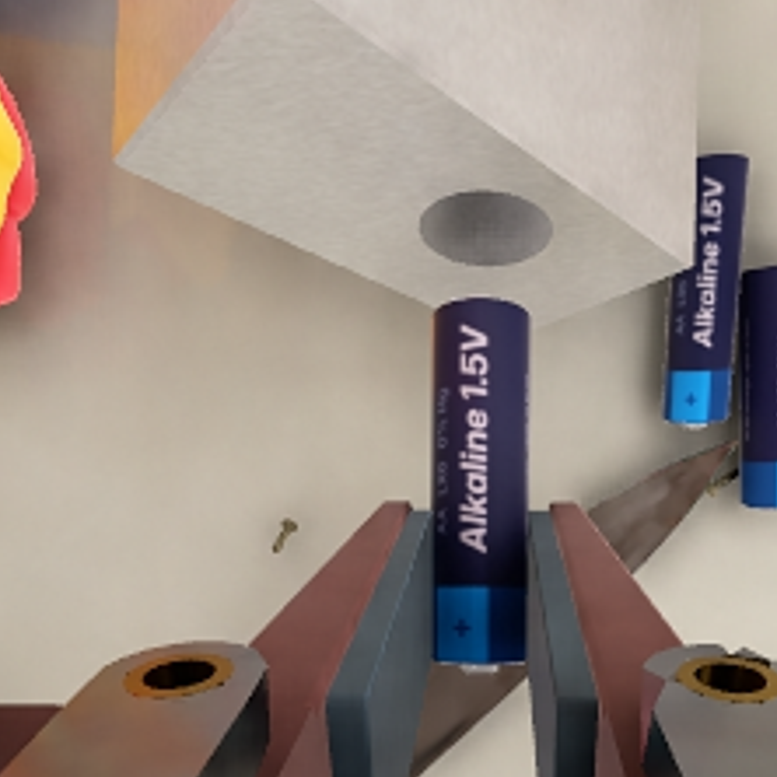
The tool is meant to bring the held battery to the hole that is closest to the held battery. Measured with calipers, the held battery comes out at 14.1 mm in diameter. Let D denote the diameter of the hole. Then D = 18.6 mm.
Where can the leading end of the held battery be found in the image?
(480, 315)

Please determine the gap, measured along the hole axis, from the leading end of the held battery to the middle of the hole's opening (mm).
11.0 mm

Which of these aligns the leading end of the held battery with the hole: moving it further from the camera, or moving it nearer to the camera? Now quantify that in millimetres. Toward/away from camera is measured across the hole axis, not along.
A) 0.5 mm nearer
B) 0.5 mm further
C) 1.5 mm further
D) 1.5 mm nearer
D

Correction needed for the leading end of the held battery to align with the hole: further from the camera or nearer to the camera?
Nearer

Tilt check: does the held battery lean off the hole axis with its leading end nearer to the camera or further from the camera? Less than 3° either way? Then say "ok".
Nearer

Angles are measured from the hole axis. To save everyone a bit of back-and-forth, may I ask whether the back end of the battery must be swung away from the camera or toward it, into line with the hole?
Toward

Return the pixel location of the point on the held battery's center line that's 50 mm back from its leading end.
(479, 669)

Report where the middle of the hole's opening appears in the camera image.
(485, 231)

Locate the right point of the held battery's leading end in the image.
(531, 315)
